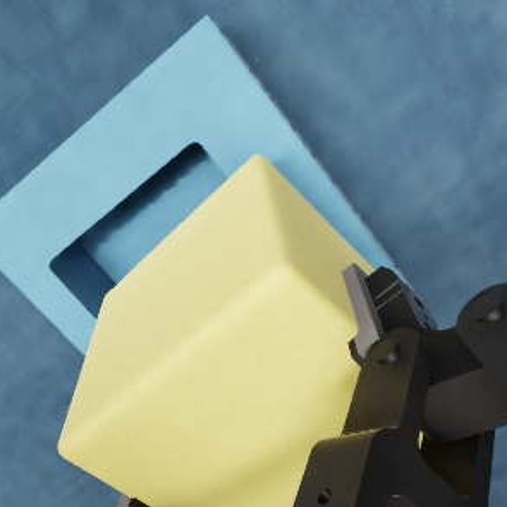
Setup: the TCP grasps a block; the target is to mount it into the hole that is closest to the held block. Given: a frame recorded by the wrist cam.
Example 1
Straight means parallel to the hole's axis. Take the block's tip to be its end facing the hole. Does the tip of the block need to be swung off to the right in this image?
Yes.

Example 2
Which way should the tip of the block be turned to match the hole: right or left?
Right

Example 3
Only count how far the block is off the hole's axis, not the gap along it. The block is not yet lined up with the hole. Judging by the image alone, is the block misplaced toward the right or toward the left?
Toward the right

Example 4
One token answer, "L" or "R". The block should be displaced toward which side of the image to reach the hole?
L

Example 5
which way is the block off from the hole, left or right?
right

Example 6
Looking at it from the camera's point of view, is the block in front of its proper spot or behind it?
front

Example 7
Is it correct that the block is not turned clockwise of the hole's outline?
Yes

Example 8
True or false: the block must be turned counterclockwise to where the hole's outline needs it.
False

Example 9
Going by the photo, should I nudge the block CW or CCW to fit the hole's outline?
Nudge it 5° CW.

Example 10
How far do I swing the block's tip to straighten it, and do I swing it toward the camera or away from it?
9°, away from the camera

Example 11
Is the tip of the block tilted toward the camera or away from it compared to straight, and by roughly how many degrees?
Toward the camera, 9°
